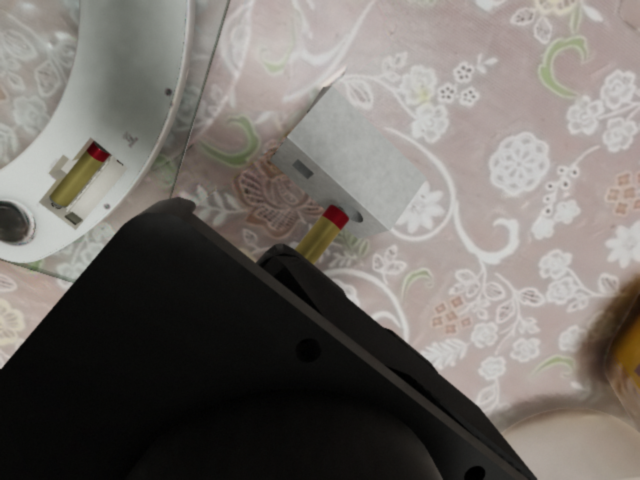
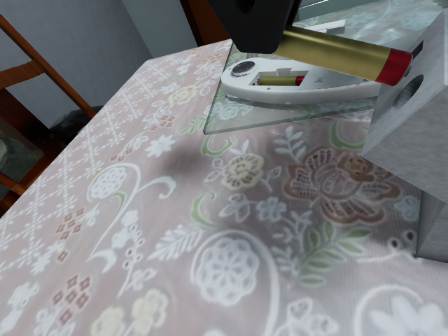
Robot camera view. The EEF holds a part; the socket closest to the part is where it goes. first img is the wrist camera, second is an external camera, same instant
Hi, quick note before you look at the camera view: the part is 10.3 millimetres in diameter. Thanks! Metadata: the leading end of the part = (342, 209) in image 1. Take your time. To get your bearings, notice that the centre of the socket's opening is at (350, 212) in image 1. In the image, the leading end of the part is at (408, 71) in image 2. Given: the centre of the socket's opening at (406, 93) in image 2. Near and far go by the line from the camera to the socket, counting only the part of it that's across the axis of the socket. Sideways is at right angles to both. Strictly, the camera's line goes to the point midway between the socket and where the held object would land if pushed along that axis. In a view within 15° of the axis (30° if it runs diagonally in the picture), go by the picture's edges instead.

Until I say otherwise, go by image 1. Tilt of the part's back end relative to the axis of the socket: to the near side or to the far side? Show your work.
If it were straight, the part would be seen about 67° from end-on
It's seen about 78° from end-on
Its back end leans 78 - 67 = 11° to the far side, so its leading end points to the near side
Final answer: far side
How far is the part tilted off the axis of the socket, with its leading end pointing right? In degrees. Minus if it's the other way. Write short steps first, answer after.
Leading end at (342, 209)
20 mm back along its center line: (312, 246)
If it were straight, that would be at (314, 245)
The difference has a component of 0.9 px left
At about 2.46 px/mm, that's 0.9 / 2.46 = 0.4 mm
Its back end leans asin(0.4 / 20) = 1° that way, so its leading end points right
Final answer: +1
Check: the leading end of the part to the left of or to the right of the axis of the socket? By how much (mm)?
3.8 mm left
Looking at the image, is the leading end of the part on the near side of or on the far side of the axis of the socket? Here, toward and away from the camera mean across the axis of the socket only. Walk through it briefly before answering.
Image 1: leading end at (342, 209), socket at (350, 212)
Image 2: leading end at (408, 71), socket at (406, 93)
Let g be the gap along the axis, d the offset away from image 1's camera, and s the offset to the right in image 1
s ≈ -3.8 mm
In image 1 it looks 0.9 mm out along the axis: 0.92 g + 0.4 d = 0.9
In image 2 it looks -5.5 mm across the axis (down is positive): 0.97 d + 0.23 s = -5.5
Solving: g = 3.1 mm, d = -4.8 mm
Final answer: near side
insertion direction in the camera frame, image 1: [0.58, -0.76, 0.30]
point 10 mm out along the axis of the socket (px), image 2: (376, 79)
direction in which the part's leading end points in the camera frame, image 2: [0.88, 0.38, -0.28]
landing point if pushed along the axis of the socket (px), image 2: (417, 76)
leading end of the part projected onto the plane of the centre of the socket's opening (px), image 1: (346, 203)
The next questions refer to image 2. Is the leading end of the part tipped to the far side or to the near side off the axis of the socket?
near side
